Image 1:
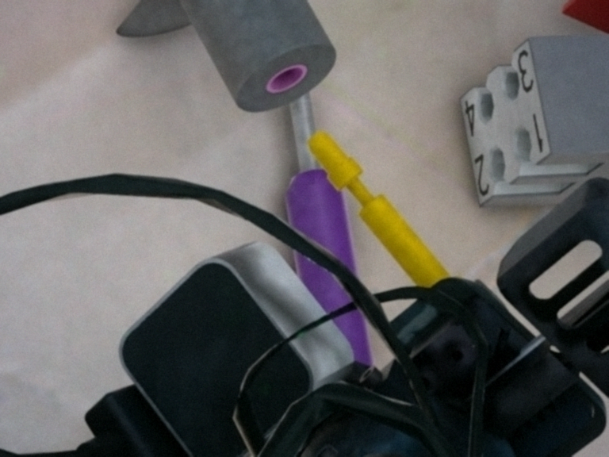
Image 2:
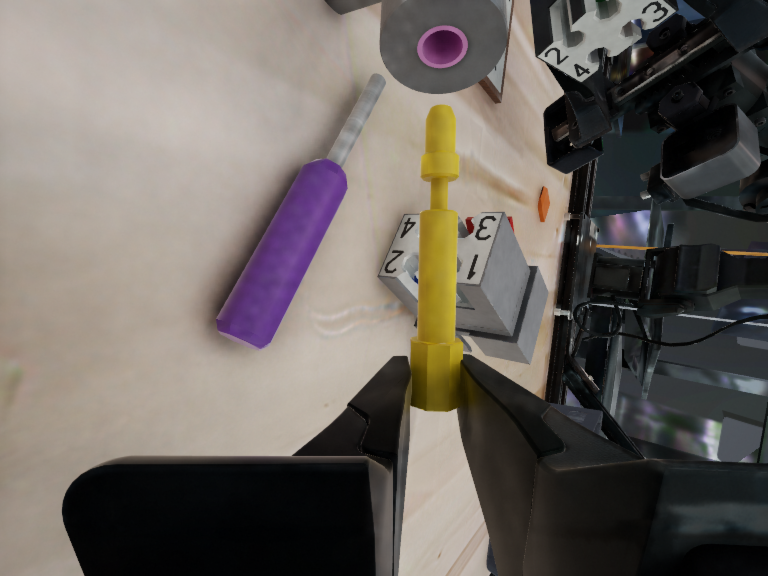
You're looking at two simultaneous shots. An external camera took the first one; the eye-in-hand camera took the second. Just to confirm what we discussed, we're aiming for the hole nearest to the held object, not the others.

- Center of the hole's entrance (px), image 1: (286, 78)
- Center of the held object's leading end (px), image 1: (313, 135)
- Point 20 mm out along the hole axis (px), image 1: (317, 133)
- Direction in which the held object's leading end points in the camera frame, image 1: [-0.63, -0.77, 0.07]
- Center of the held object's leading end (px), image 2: (441, 107)
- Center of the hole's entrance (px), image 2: (442, 48)
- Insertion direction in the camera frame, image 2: [0.04, -0.96, 0.29]
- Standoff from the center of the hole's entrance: 20.6 mm
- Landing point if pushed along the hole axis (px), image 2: (440, 42)
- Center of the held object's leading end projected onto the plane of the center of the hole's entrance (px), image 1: (282, 79)

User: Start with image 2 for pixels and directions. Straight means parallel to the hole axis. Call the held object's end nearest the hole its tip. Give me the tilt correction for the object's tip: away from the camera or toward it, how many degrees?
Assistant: Away from the camera, 20°

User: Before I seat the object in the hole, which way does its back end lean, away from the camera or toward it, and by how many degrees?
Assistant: Away from the camera, by 20 degrees.

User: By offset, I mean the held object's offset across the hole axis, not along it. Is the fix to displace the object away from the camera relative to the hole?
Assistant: Yes

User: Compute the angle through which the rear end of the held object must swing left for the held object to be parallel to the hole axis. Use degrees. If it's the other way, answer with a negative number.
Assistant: -1

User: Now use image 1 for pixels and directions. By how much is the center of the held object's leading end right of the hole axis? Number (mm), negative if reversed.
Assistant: -1.3

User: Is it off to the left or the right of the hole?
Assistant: left

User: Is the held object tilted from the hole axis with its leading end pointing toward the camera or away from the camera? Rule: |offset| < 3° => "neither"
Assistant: Toward

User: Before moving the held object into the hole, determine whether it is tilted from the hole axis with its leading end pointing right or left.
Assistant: Left

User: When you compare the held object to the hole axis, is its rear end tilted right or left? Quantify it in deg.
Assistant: 10° right
